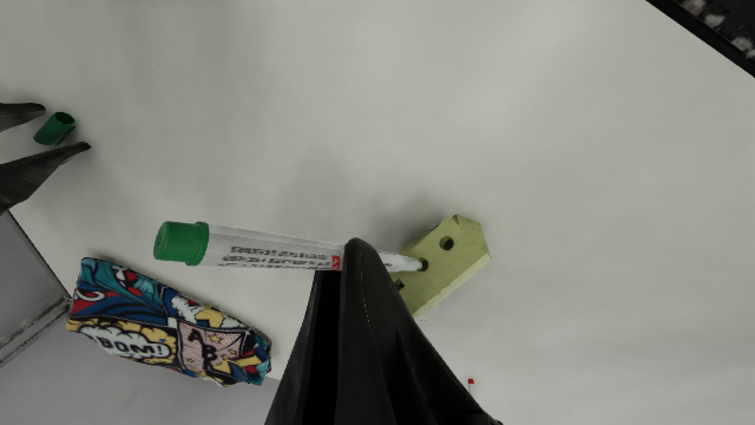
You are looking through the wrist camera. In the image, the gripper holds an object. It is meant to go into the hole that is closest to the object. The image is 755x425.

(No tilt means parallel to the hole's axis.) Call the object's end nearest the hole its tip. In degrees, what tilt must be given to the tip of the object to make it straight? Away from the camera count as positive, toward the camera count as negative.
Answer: +6°
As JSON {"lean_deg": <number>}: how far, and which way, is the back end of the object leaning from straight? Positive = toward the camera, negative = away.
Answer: {"lean_deg": -6}
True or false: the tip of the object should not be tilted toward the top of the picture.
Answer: True
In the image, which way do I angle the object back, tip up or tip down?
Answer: Tip down
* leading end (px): (422, 265)
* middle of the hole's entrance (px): (421, 264)
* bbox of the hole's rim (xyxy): [415, 257, 428, 271]
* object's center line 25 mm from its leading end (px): (403, 263)
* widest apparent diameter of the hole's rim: 14 px
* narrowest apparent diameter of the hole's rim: 13 px
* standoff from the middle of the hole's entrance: 0.7 mm
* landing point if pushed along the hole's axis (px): (422, 265)
